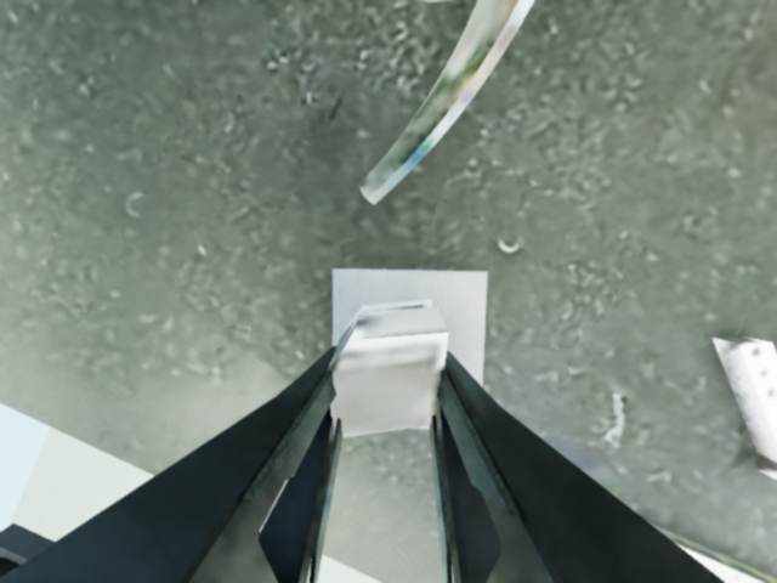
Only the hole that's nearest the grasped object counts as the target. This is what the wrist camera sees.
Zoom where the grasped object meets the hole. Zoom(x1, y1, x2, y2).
zoom(240, 240, 490, 490)
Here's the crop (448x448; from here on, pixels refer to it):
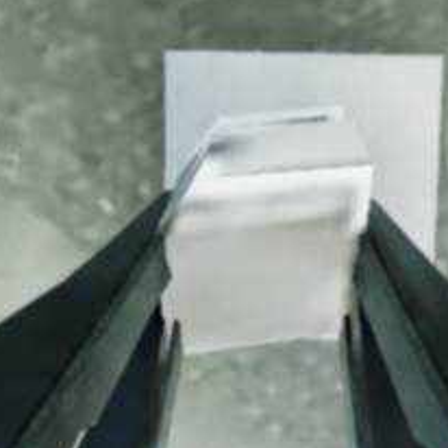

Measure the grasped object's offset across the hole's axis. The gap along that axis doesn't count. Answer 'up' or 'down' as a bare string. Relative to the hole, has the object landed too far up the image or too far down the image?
up

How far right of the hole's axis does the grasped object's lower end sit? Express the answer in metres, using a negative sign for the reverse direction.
0.000

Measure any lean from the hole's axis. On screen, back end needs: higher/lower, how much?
Higher, 12°

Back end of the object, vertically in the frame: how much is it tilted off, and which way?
12°, down

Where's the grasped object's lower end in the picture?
(262, 213)

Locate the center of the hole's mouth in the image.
(263, 196)

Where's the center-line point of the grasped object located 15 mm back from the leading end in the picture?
(260, 259)

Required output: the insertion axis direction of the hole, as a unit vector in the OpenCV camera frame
[0.01, -0.08, 1.00]

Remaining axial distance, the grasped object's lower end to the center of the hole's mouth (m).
0.032 m

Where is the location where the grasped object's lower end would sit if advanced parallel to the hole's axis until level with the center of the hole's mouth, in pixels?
(264, 174)

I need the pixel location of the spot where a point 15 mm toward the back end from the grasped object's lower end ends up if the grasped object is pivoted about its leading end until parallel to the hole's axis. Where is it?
(261, 241)
